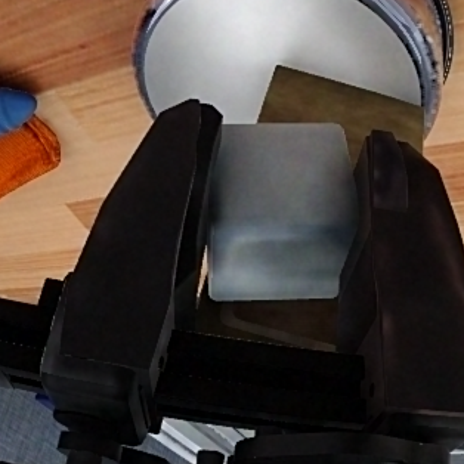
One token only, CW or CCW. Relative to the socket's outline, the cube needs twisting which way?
CW
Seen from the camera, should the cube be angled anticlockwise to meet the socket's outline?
No
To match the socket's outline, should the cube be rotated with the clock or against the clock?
with
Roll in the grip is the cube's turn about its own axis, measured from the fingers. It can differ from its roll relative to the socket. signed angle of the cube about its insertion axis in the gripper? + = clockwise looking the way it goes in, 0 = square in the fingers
-11°
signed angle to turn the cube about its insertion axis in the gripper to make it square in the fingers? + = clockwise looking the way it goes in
+11°
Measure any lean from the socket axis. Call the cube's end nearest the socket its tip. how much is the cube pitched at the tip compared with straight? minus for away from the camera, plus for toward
-2°
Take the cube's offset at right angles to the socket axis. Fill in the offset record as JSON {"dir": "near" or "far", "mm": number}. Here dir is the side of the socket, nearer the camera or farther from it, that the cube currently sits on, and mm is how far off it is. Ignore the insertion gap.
{"dir": "far", "mm": 1}
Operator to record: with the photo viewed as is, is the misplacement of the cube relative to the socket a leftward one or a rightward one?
Leftward
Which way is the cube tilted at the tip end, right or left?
Right
